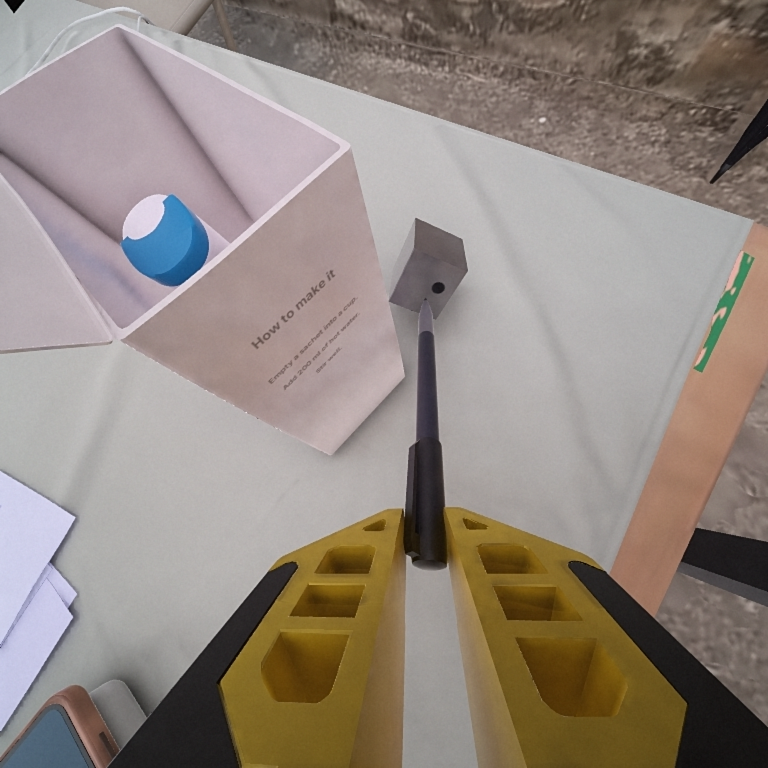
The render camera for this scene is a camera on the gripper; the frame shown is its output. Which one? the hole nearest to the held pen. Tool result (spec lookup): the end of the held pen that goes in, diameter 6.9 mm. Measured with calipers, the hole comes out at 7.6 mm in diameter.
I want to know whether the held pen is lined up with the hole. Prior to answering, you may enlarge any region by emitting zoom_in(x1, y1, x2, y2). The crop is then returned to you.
zoom_in(380, 240, 480, 340)
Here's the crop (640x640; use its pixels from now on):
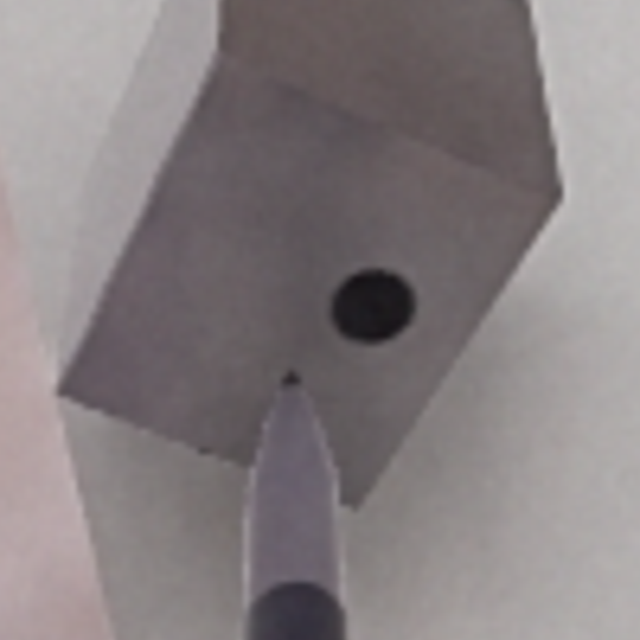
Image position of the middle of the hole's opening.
(372, 307)
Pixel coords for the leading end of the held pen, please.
(291, 373)
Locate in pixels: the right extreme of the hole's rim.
(414, 304)
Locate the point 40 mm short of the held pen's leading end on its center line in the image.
(293, 614)
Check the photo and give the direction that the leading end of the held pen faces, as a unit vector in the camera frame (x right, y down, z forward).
[0.09, -0.70, 0.71]
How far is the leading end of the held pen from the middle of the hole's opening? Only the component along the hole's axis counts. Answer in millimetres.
1 mm
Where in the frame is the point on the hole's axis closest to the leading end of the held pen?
(373, 314)
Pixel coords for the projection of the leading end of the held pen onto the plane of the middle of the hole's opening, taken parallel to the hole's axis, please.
(291, 366)
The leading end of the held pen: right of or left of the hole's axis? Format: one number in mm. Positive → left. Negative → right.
8
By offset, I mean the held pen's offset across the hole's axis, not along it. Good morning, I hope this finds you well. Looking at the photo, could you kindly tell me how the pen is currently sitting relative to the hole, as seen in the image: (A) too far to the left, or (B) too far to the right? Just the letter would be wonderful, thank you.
A
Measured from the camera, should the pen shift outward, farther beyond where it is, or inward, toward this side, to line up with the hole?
Inward
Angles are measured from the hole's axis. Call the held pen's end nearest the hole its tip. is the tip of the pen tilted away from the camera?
yes
